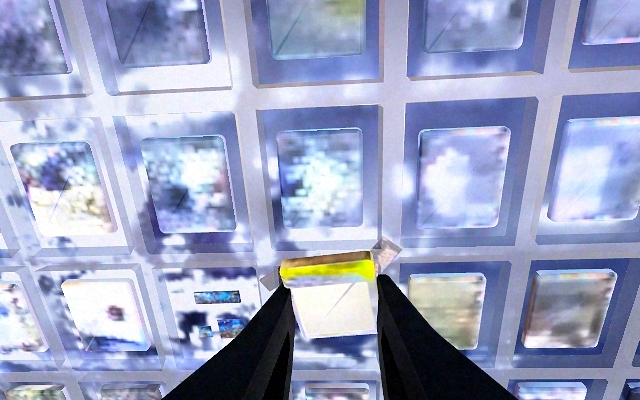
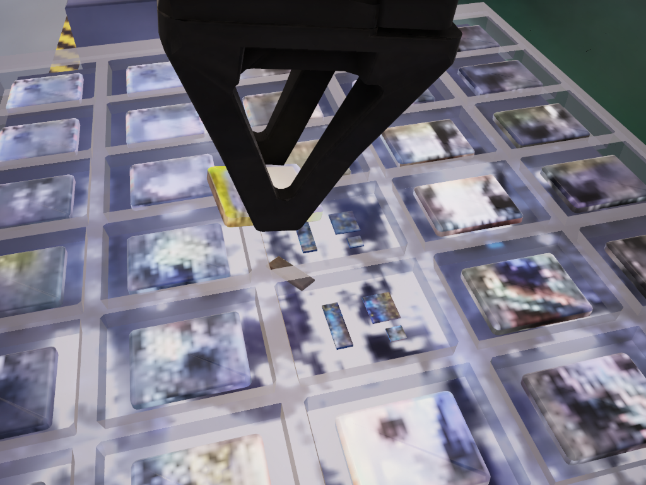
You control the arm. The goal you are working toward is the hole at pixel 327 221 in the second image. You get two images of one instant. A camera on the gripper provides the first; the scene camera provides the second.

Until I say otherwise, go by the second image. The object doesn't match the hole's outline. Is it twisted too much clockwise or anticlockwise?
anticlockwise
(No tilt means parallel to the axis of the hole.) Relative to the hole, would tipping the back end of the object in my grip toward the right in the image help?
No
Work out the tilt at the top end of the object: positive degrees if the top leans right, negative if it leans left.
+13°
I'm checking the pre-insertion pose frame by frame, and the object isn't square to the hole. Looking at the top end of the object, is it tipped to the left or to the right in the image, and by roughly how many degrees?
To the right, about 13°
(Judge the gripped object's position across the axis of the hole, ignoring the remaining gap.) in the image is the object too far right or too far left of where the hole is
too far left
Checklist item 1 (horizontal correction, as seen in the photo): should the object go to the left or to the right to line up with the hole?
Right
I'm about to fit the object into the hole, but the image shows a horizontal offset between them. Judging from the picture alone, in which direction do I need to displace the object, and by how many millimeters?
Right, 21.1 mm.
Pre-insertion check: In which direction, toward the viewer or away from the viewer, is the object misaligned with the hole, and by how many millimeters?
Toward the viewer, 1.0 mm
